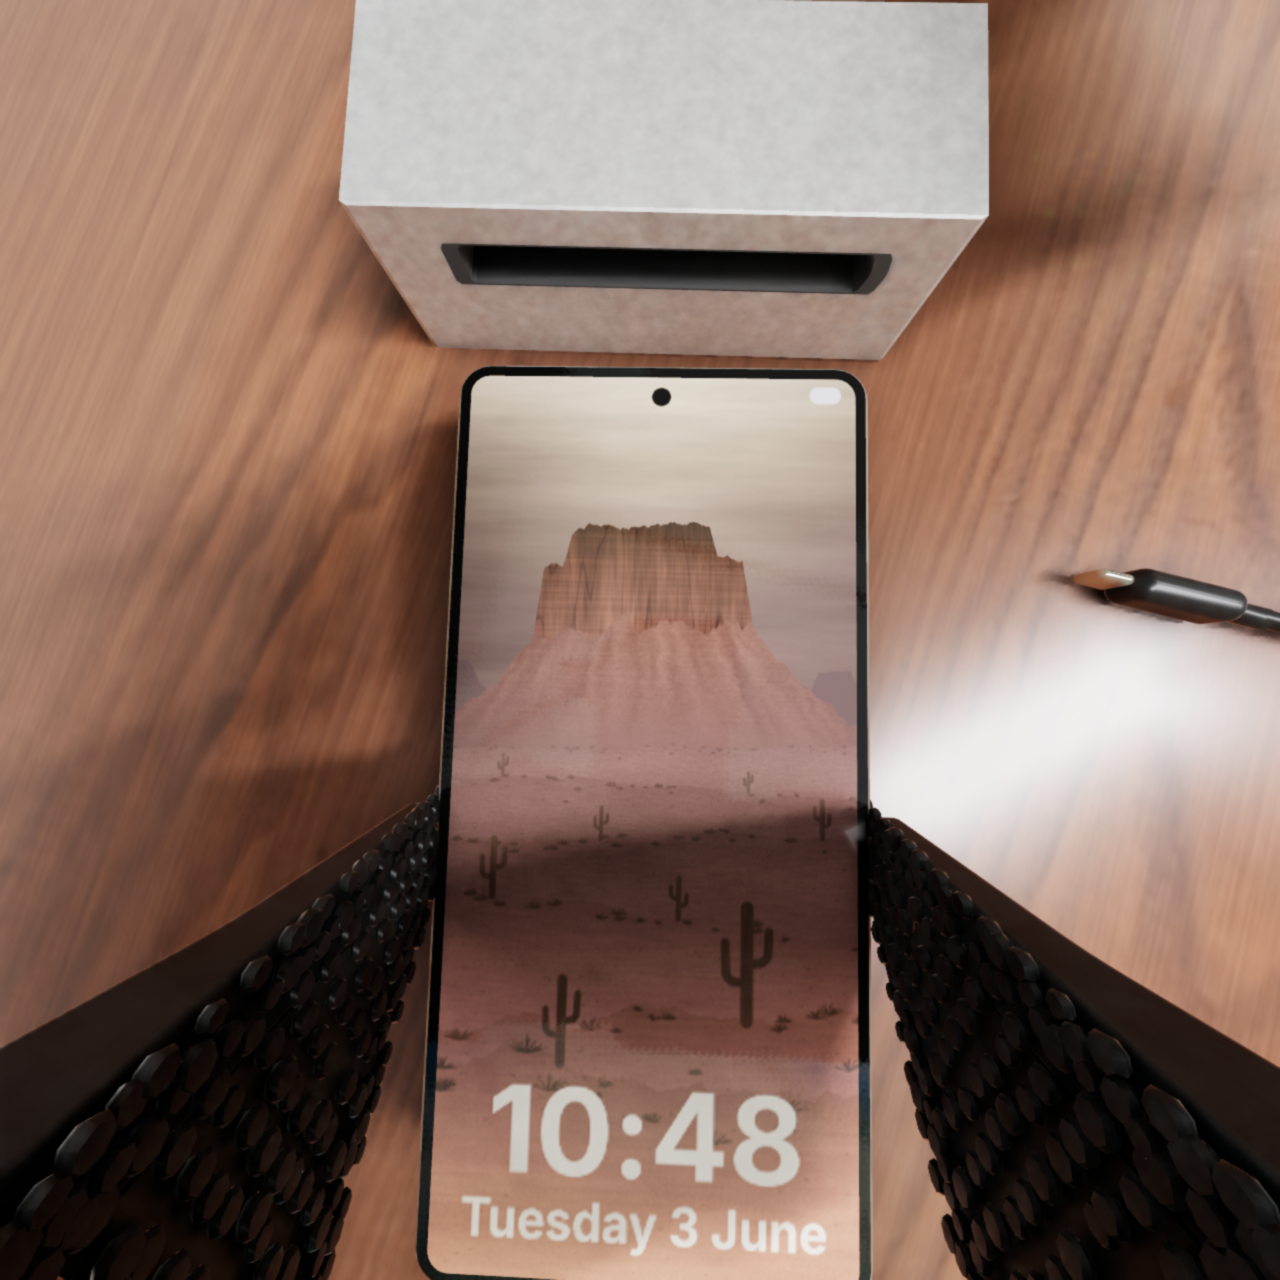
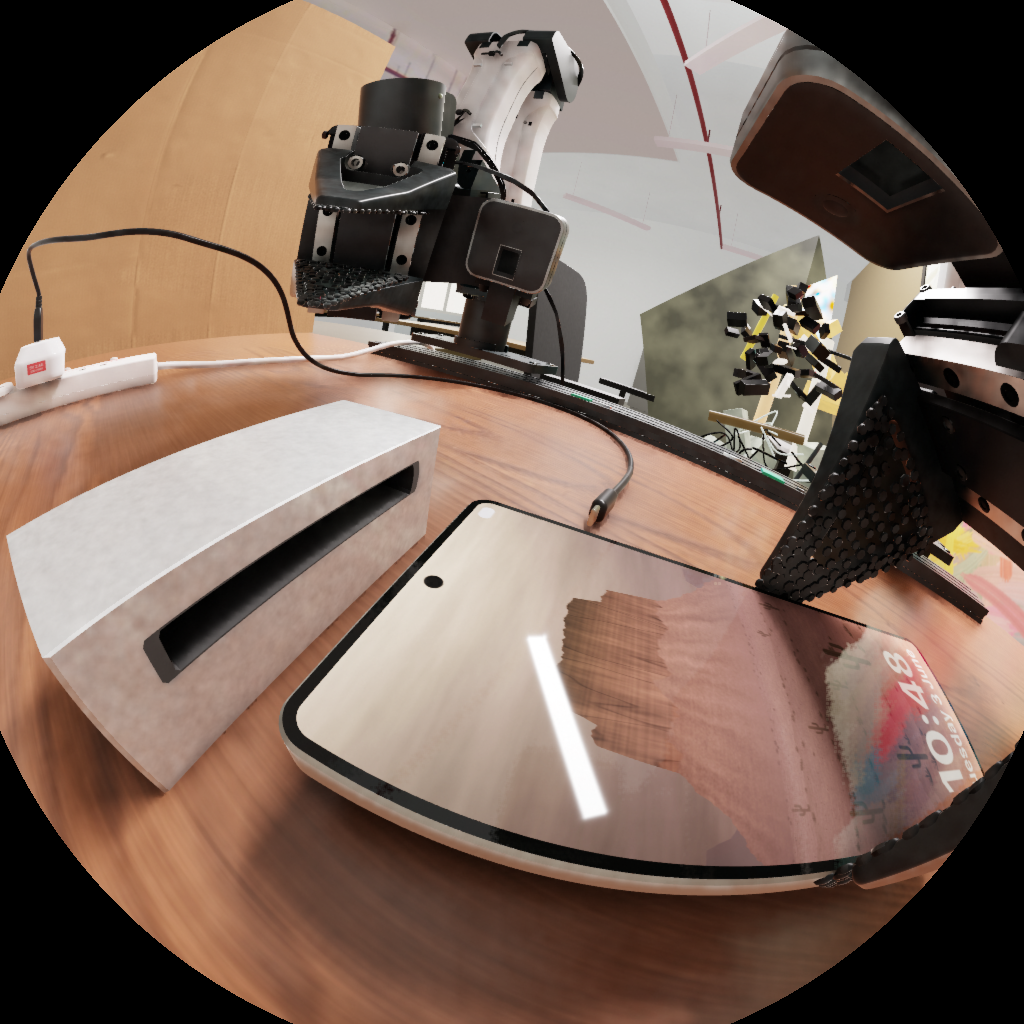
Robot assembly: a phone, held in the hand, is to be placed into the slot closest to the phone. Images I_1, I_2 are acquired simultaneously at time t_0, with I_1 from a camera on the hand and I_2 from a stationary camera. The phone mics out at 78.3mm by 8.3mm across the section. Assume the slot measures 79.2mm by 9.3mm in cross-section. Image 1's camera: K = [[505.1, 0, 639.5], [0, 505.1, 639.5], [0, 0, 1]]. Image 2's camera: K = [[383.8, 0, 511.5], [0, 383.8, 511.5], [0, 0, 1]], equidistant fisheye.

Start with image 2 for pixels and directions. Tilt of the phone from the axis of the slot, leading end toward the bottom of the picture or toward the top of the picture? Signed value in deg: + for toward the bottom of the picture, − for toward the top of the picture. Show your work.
Leading end at [401, 585]
50 mm back along its center line: [653, 674]
If it were straight, that would be at [653, 677]
The difference has a component of 3.1 px toward the top of the picture
At about 5.42 px/mm, that's 3.1 / 5.42 = 0.6 mm
Its rear end leans asin(0.6 / 50) = 1° that way, so its leading end points toward the bottom of the picture
Final answer: 1
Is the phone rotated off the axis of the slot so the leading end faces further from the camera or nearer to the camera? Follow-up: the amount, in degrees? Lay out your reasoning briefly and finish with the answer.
Leading end at [401, 585]
50 mm back along its center line: [653, 674]
If it were straight, that would be at [653, 677]
The difference has a component of 0.5 px further from the camera
At about 1.67 px/mm, that's 0.5 / 1.67 = 0.3 mm
Its rear end leans asin(0.3 / 50) = 0° that way
Final answer: 0°
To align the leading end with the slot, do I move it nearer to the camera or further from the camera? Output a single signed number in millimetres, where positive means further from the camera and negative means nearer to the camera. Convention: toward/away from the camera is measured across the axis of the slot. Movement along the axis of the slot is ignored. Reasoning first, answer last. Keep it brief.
Image 2: leading end at [401, 585], slot at [320, 539]
Image 1: leading end at [662, 377], slot at [665, 269]
Let g be the gap along the axis, d the offset away from image 2's camera, and s the offset downward in image 2
s ≈ 1.5 mm
In image 2 it looks 17.8 mm out along the axis: 0.82 g + 0.57 d - 0.01 s = 17.8
In image 1 it looks 0.3 mm across the axis (right is positive): 0.72 d - 0.69 s = 0.3
Solving: g = 20.4 mm, d = 1.9 mm
Final answer: -1.9
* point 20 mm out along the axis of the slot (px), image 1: [661, 368]
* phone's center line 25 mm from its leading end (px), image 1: [659, 500]
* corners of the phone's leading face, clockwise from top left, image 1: [472, 361], [857, 366], [841, 391], [486, 386]
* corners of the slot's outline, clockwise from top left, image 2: [156, 633], [414, 463], [410, 493], [177, 673]
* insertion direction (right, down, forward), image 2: [-0.93, -0.32, 0.17]
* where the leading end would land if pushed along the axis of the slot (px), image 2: [321, 547]
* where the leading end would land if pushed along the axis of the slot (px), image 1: [666, 279]
